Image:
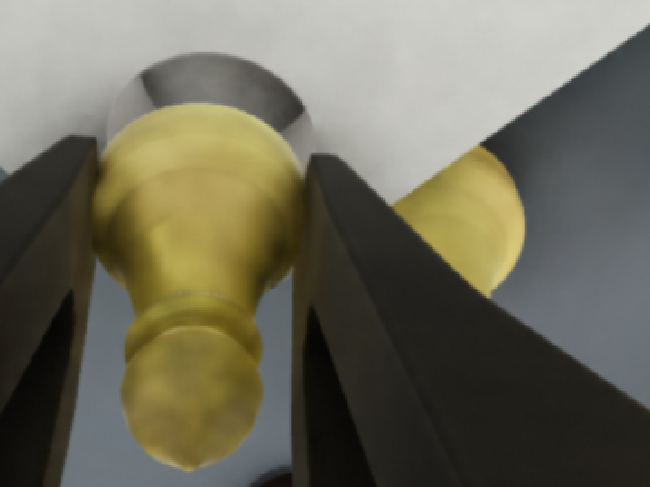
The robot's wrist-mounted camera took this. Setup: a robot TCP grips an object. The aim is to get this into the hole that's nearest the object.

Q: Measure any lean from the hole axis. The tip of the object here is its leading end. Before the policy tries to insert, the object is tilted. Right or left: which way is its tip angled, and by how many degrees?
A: Left, 6 degrees
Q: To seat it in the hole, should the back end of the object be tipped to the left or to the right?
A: left
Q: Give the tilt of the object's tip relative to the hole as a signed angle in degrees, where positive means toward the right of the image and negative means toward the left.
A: -6°
